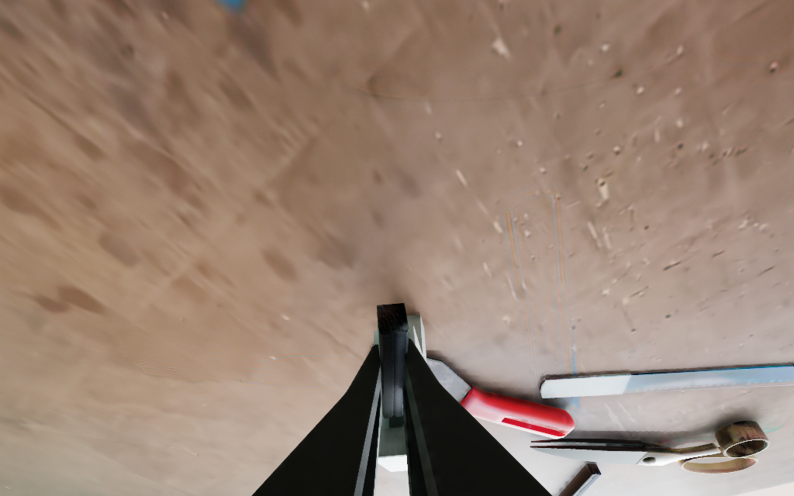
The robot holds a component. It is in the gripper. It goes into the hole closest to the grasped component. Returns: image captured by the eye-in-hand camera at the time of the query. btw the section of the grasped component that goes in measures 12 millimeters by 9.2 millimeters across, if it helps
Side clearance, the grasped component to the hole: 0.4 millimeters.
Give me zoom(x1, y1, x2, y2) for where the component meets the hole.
zoom(330, 330, 440, 440)
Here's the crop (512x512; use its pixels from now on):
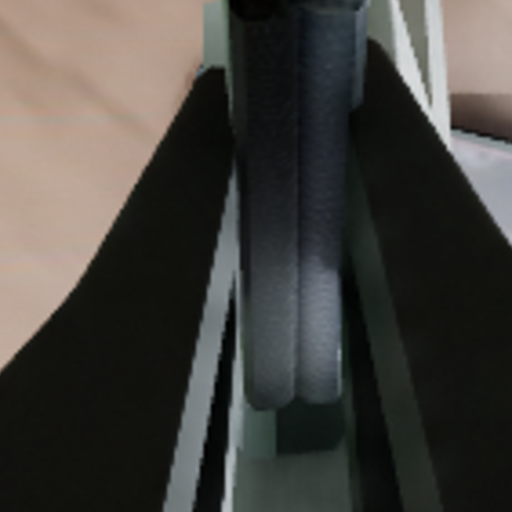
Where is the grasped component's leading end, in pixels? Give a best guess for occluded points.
(289, 339)
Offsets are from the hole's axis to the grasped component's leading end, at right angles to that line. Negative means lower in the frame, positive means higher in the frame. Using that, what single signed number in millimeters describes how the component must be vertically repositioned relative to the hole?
-2.5 mm
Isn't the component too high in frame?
Yes
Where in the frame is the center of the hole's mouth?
(288, 375)
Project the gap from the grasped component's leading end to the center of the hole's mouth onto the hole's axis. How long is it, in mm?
1.8 mm
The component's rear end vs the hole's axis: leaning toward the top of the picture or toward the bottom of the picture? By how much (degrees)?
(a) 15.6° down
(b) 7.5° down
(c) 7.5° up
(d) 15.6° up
c
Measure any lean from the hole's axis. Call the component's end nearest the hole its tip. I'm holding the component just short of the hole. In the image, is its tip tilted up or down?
Down
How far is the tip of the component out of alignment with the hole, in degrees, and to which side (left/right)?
11.7 degrees, left
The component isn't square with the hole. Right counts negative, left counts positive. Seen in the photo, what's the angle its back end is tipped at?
-11.7°
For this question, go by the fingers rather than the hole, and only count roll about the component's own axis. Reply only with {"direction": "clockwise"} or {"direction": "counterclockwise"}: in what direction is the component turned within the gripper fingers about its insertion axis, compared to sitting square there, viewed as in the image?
{"direction": "counterclockwise"}
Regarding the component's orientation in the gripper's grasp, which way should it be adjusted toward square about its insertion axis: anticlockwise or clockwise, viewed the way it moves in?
Clockwise
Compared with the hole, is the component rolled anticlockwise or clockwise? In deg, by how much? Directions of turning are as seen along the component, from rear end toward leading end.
5.3° anticlockwise
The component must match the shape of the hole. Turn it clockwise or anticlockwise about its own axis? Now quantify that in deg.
5.3° clockwise
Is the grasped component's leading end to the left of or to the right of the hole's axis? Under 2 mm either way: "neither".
neither
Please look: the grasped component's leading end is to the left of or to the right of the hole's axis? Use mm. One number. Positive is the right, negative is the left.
0.4
